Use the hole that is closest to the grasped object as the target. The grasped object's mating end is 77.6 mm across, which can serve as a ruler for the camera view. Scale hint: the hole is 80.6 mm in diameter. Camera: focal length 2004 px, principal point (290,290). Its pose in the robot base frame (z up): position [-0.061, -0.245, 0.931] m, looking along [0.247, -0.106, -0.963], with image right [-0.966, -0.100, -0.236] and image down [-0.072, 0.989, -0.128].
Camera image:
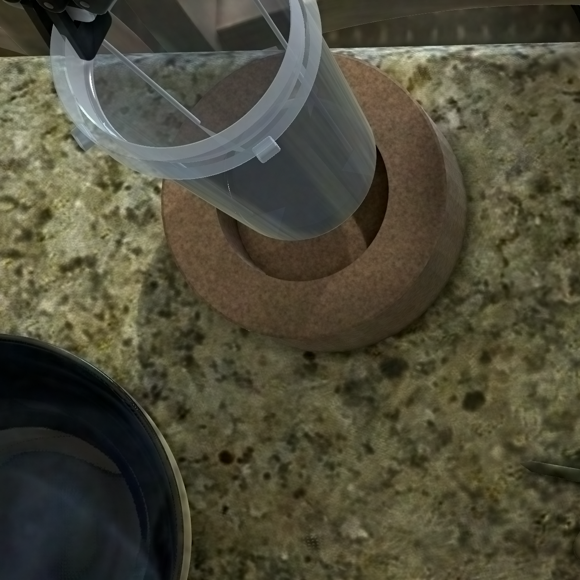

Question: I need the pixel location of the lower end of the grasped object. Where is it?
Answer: (300,164)

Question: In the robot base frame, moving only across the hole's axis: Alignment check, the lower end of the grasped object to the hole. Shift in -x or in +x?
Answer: +x

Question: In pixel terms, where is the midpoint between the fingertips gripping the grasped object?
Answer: (83,36)

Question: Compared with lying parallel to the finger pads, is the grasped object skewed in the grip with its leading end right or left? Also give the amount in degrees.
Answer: Left, 2.3 deg

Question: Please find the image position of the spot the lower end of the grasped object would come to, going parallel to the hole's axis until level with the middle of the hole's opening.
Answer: (305,169)

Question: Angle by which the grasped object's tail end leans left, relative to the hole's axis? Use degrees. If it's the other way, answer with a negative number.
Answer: 3.7

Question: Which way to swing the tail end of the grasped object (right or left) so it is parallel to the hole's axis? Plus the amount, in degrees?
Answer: Right, 3.7 deg

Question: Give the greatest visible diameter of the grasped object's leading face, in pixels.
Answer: 159 px

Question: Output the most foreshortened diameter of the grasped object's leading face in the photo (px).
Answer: 143 px

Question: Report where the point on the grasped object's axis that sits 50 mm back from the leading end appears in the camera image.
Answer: (265,128)

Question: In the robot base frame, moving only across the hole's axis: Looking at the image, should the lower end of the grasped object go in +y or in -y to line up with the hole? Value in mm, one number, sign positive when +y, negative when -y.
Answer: 11.2

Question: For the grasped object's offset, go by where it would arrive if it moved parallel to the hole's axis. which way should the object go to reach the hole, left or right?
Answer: left

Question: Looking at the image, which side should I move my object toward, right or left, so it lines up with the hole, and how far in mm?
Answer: Left, 2.0 mm

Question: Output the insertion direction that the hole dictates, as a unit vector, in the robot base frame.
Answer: [0.00, 0.00, -1.00]

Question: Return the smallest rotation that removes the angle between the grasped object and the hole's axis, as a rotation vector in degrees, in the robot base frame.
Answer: [-7, -4, 0]

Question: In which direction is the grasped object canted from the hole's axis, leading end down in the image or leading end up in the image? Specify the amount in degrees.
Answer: Down, 7.4 deg

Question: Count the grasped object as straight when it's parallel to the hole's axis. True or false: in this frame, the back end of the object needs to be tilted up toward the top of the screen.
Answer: False

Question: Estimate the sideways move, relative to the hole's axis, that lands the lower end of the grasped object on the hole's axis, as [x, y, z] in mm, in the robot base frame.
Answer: [0.8, 11.2, 0.0]

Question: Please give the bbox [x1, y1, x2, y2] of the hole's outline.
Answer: [215, 106, 388, 280]

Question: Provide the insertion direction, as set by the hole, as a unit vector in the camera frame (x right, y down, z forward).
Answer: [0.24, 0.13, 0.96]

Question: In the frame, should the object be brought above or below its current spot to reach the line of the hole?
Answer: Below
